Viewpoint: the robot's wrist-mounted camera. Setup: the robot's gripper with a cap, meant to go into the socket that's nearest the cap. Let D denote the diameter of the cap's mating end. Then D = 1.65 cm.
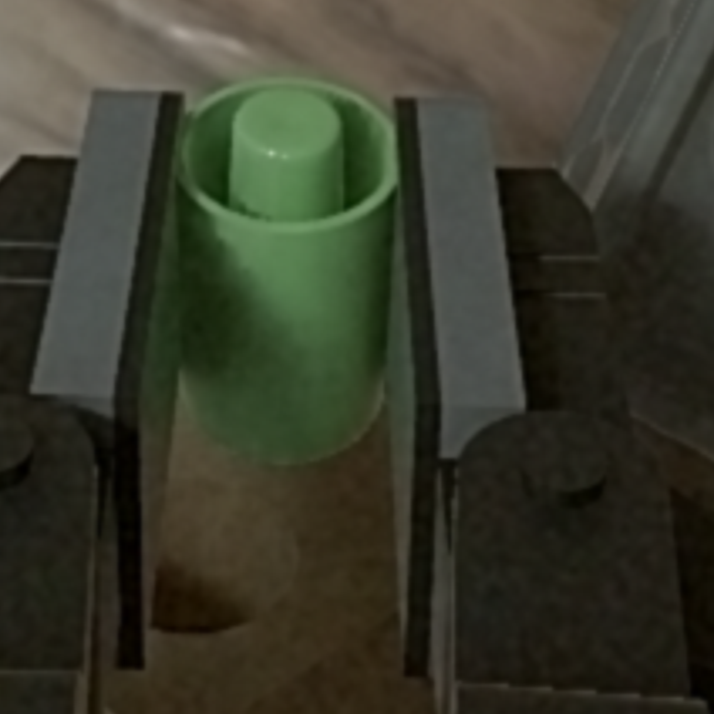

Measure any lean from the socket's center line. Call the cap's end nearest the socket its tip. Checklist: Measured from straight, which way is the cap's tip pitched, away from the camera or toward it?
The tip is pitched 7.4° away from the camera.

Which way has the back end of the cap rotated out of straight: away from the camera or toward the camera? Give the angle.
Toward the camera, 7.4°

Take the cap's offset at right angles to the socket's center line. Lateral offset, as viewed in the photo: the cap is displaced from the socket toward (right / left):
Right

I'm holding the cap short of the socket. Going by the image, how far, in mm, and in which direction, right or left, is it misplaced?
7.0 mm, right

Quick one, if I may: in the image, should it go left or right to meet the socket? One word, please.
left
